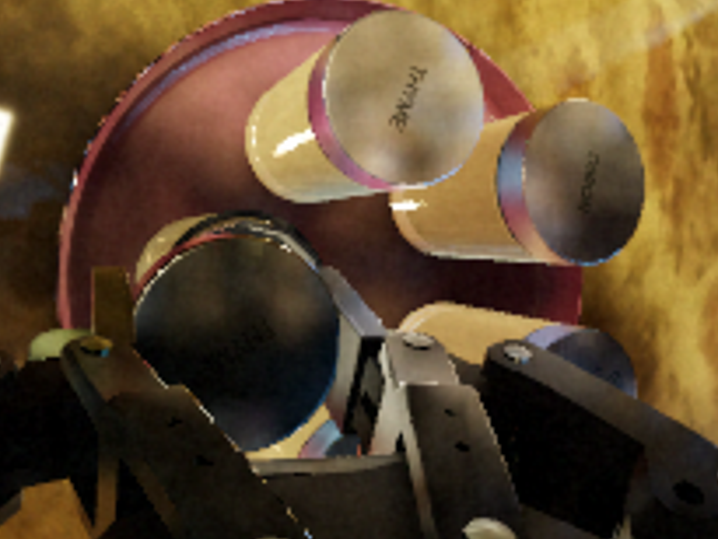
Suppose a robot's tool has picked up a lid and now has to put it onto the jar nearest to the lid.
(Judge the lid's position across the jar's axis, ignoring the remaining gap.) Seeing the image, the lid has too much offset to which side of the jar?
The left
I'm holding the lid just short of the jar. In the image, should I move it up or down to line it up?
up
